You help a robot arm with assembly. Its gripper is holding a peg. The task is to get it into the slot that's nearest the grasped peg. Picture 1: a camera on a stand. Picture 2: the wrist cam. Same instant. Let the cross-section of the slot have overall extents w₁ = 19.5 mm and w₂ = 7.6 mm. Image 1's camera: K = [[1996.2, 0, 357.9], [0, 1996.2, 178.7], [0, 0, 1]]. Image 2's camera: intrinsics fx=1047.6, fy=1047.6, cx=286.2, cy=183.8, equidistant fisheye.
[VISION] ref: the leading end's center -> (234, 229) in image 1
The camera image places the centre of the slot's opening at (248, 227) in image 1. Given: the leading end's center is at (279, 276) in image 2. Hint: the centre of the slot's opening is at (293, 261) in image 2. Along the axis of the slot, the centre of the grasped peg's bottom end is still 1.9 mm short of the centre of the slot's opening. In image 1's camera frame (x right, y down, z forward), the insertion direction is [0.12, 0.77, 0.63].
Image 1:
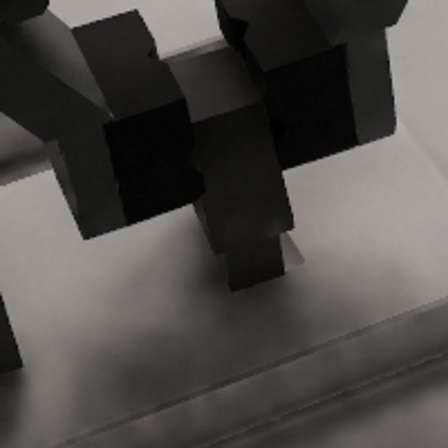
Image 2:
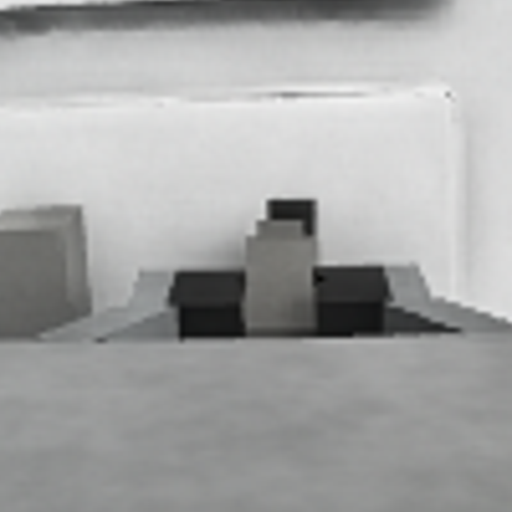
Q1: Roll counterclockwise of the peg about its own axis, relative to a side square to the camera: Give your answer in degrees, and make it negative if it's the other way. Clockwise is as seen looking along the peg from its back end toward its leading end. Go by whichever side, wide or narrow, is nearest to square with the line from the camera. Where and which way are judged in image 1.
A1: 12
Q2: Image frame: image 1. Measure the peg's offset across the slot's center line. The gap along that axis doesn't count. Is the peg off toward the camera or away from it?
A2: toward
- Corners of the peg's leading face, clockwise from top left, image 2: (257, 219), (303, 219), (301, 329), (257, 329)
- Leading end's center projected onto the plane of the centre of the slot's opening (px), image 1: (236, 241)
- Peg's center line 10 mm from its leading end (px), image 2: (280, 306)
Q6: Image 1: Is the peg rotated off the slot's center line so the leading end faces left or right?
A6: Left
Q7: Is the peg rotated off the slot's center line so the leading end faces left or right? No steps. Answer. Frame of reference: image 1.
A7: Left
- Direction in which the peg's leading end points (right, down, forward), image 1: [0.06, 0.66, 0.75]
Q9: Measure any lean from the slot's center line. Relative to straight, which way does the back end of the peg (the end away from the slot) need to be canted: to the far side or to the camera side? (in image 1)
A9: Far side
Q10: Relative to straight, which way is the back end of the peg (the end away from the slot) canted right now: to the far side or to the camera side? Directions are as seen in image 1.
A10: Camera side
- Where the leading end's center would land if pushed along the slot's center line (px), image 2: (279, 272)
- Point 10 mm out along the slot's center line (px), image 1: (235, 164)
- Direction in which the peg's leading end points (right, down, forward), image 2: [-0.01, -0.35, 0.94]
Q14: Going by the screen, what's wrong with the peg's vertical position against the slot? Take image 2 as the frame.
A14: It's low
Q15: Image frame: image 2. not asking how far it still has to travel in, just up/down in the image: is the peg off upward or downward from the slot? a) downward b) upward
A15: a
